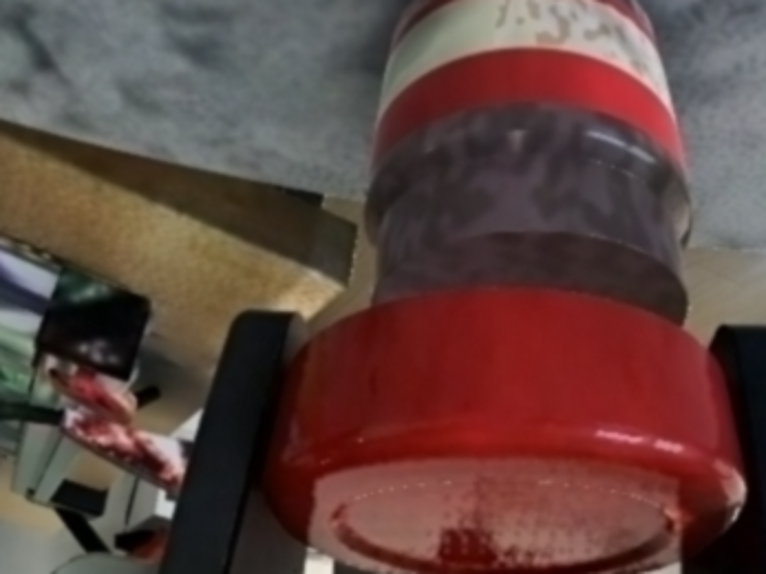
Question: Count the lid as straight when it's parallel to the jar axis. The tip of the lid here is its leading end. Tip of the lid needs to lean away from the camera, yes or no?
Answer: No
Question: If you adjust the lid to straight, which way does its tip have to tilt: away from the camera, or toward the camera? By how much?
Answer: Toward the camera, 7 degrees
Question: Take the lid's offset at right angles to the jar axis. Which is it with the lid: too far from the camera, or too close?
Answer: Too close to the camera, 10.6 mm.
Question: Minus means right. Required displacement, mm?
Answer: -2.6 mm
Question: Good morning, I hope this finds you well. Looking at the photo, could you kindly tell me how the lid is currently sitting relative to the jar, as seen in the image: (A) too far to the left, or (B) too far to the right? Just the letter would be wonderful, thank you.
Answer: A
